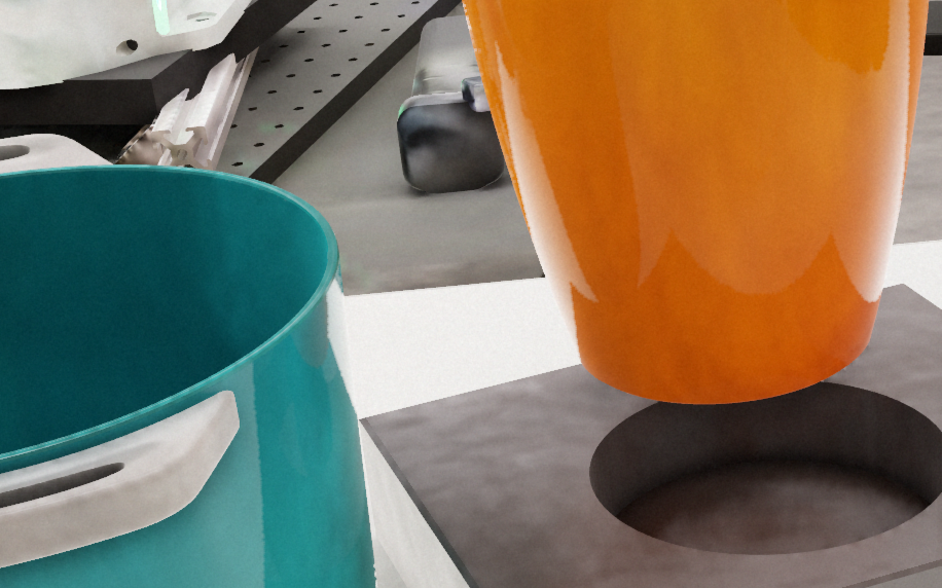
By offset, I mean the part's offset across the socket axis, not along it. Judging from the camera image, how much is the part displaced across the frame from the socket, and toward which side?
6 mm toward the left
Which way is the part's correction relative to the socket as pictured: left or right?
Right
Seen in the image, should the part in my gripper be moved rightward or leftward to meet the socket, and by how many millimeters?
Rightward, 6 mm
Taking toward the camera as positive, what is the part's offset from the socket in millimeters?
-20 mm
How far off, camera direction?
20 mm too far from the camera.
